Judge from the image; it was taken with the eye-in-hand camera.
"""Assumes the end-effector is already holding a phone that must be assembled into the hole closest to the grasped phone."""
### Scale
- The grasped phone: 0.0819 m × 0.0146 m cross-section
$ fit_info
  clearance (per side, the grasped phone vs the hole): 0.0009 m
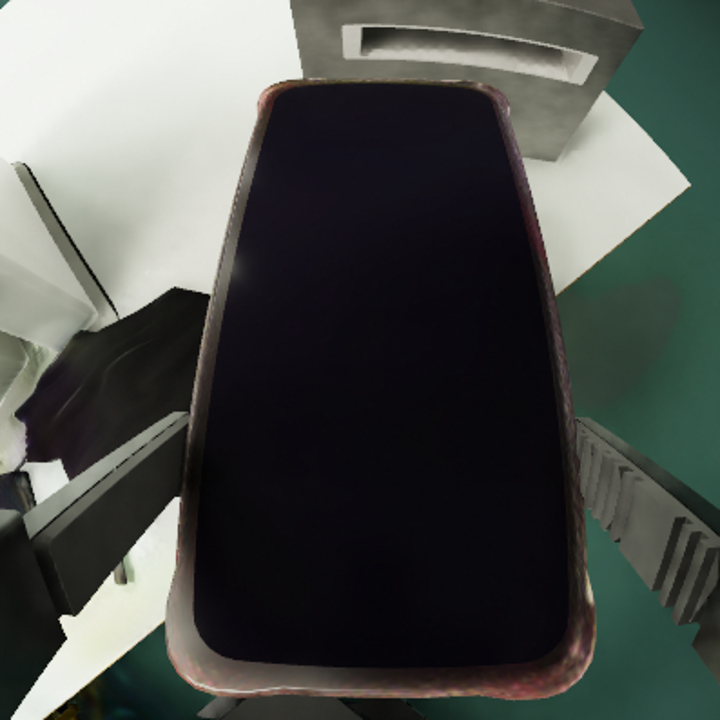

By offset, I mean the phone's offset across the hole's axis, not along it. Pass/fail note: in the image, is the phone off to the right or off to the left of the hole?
Off to the left
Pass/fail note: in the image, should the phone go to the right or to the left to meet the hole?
To the right
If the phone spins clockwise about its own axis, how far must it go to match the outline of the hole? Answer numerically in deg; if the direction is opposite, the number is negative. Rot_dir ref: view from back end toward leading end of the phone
1
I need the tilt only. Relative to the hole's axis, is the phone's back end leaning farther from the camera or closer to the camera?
Closer
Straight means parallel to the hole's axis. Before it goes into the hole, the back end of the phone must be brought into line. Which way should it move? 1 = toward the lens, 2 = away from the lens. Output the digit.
2
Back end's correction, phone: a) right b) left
b
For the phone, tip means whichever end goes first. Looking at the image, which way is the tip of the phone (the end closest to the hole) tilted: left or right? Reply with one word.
left
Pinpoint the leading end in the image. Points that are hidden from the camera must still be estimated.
(383, 91)
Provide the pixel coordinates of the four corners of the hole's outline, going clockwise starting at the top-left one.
(358, 26), (584, 54), (569, 80), (359, 56)
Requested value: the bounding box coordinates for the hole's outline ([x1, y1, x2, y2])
[358, 26, 584, 80]
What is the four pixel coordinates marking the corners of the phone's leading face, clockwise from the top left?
(278, 78), (487, 81), (481, 112), (284, 110)
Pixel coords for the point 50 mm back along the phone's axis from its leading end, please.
(383, 176)
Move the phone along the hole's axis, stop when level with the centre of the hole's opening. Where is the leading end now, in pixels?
(383, 48)
